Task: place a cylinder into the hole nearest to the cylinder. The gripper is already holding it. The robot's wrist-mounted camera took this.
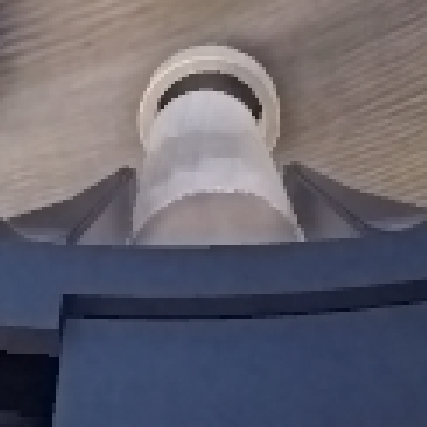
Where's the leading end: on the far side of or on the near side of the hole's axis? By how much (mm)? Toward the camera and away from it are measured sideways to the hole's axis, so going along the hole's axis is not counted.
near side, 2 mm
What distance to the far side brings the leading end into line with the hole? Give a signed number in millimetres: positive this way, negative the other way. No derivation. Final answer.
2
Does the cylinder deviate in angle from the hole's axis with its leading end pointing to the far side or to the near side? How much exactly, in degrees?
far side, 6.9°
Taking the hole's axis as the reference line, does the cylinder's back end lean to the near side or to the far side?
near side
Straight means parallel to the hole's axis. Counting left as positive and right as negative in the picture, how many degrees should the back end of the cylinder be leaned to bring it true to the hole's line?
2.5°
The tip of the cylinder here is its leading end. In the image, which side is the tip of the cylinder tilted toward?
Left
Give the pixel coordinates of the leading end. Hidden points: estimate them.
[205, 142]
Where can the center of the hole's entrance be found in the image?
[208, 123]
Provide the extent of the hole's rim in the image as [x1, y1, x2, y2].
[152, 71, 265, 173]
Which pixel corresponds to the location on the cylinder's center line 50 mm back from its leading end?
[209, 198]
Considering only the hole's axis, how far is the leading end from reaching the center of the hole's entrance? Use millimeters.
Can't tell exactly at this size: probably 3 to 28 mm. A closer look would help.
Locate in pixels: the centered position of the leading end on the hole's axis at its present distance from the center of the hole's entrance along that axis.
[206, 148]
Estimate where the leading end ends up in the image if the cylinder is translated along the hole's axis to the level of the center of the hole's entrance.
[207, 117]
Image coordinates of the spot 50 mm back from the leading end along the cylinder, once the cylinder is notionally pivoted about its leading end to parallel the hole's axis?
[196, 222]
